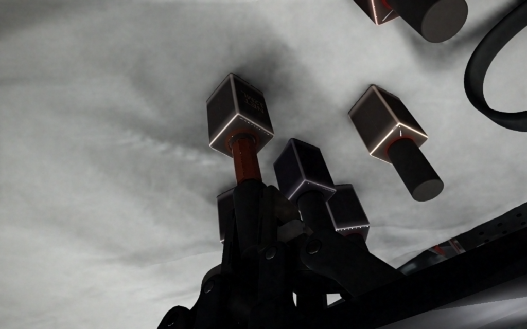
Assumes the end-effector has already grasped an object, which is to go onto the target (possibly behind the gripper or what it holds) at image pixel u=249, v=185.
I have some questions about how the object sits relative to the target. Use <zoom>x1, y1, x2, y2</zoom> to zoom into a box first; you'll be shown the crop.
<zoom>200, 140, 310, 250</zoom>
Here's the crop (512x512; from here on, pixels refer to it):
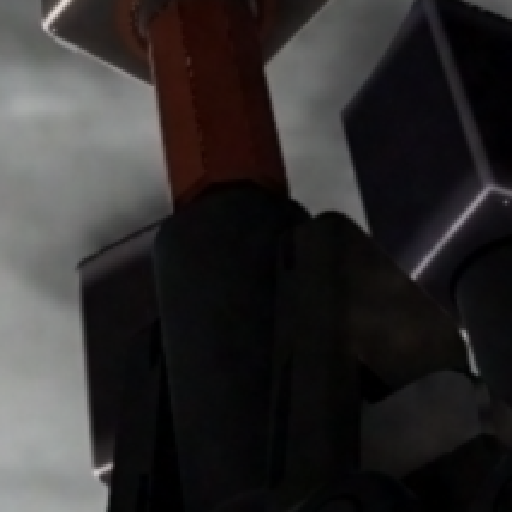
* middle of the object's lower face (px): [234, 241]
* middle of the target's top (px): [231, 212]
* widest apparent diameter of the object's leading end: 166 px
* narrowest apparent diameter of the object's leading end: 107 px
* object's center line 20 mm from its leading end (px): [262, 401]
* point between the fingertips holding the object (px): [298, 340]
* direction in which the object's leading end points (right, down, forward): [-0.15, -0.70, 0.70]
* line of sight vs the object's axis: 50°
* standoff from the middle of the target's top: 1.4 mm
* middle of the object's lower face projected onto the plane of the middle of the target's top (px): [233, 232]
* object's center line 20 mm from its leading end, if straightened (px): [261, 395]
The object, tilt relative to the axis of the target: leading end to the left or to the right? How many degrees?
0°
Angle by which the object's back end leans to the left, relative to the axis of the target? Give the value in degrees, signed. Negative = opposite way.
0
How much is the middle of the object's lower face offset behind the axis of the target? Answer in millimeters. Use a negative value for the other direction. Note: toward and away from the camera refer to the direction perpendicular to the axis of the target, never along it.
2.9
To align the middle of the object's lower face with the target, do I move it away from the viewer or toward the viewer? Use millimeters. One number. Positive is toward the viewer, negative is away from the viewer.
2.9
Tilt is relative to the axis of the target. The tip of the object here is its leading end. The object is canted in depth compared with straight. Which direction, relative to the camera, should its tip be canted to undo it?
Away from the camera
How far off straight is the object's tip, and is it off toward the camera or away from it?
3°, toward the camera
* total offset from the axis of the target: 2.9 mm
